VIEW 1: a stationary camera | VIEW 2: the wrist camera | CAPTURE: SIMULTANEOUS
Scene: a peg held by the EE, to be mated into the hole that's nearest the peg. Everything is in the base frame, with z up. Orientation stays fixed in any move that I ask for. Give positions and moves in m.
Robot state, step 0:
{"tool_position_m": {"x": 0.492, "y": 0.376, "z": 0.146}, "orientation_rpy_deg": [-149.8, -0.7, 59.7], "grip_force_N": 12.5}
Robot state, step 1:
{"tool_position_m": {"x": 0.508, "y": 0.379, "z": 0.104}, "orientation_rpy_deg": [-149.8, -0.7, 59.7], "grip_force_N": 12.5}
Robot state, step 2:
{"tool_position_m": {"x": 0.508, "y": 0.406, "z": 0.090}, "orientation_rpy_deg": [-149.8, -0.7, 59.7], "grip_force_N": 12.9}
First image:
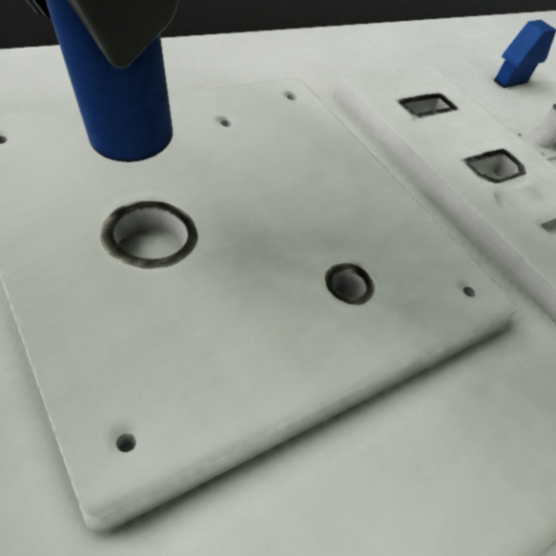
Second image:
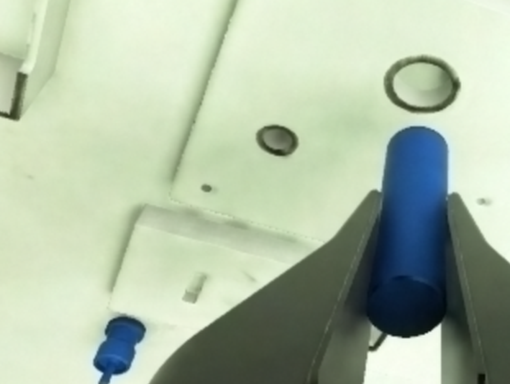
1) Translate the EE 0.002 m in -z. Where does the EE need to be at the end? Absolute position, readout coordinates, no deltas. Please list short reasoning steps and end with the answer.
Now at {"x": 0.508, "y": 0.406, "z": 0.090}
Move by {"x": 0.000, "y": 0.000, "z": -0.002}
x: 0.508 + 0.000 = 0.508
y: 0.406 + 0.000 = 0.406
z: 0.090 - 0.002 = 0.088
Answer: {"x": 0.508, "y": 0.406, "z": 0.088}
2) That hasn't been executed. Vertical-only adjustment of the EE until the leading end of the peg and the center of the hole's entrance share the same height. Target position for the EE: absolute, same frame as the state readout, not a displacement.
{"x": 0.508, "y": 0.406, "z": 0.060}
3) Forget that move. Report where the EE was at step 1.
{"x": 0.508, "y": 0.379, "z": 0.104}
